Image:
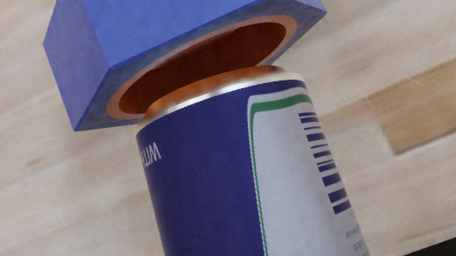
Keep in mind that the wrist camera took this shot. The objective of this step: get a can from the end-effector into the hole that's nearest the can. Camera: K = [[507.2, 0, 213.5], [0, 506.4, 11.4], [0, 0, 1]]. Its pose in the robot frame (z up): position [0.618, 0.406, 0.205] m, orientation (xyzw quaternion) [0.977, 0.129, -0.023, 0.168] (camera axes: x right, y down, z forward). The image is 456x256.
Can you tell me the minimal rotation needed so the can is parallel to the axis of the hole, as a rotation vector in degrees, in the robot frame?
[-2, 5, 6]
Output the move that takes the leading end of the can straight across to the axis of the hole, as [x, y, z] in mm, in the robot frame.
[-0.7, 2.1, 2.8]
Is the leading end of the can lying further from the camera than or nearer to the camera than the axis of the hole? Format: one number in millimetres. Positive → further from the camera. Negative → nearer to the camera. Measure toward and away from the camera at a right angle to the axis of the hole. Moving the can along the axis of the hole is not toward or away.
4
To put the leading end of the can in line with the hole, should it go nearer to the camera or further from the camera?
nearer
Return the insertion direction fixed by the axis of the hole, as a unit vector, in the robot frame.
[-0.63, 0.54, -0.57]
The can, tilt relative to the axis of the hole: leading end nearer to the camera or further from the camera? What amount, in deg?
0 deg
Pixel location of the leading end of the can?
[215, 92]
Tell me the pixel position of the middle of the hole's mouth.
[205, 71]
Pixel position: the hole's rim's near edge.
[192, 45]
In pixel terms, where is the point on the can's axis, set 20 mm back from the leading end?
[235, 157]
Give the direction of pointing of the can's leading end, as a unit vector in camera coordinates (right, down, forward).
[-0.29, -0.89, 0.36]
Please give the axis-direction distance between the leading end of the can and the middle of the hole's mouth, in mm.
7
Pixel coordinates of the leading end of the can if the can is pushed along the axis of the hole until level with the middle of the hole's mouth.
[206, 73]
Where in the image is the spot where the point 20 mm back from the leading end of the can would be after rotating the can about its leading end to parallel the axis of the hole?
[244, 153]
